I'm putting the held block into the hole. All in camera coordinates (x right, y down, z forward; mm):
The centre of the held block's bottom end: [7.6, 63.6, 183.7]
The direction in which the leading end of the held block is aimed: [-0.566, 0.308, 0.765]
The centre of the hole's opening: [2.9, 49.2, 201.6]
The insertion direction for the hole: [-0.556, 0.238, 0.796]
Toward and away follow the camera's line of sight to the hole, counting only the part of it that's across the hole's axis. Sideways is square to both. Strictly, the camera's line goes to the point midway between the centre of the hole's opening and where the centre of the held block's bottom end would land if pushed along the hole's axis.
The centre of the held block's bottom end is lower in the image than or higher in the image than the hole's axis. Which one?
Lower
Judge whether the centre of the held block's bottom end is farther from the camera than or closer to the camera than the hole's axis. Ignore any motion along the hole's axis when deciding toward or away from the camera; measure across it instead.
Closer
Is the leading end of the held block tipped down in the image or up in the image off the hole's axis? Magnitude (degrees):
Down, 4.3°
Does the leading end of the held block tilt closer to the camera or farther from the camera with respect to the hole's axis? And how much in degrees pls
Closer, 0.9°
